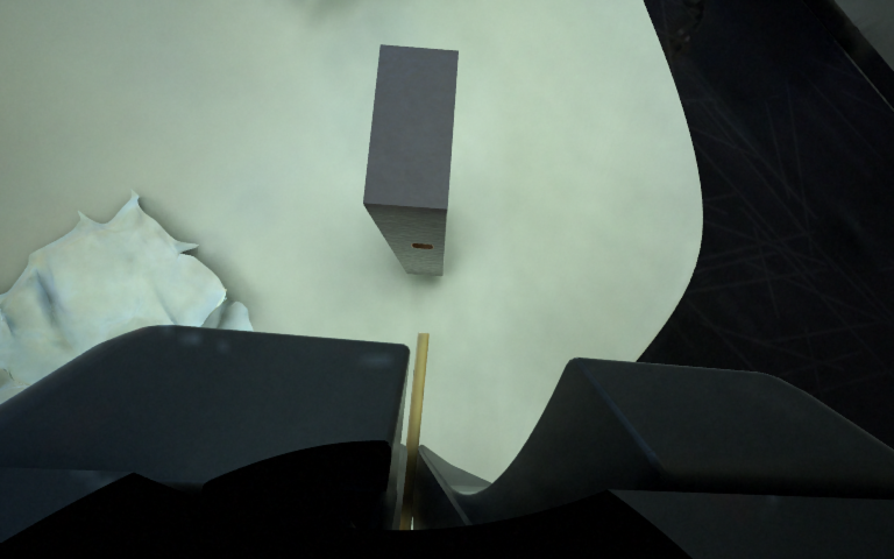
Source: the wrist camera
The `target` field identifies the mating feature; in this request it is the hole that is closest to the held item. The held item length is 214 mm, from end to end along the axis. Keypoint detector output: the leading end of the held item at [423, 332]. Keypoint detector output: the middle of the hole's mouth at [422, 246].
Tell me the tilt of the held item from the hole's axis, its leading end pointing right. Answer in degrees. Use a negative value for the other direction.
1
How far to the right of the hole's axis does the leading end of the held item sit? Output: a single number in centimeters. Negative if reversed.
0.28
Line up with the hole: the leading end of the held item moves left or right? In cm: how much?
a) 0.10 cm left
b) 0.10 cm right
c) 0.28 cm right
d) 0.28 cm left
d
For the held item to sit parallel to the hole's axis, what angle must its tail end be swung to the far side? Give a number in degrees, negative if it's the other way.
-1
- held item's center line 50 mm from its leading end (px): [409, 480]
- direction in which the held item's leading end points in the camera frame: [0.09, -0.99, 0.12]
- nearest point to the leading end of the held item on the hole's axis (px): [415, 332]
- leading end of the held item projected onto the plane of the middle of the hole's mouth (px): [430, 248]
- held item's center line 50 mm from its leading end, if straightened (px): [411, 481]
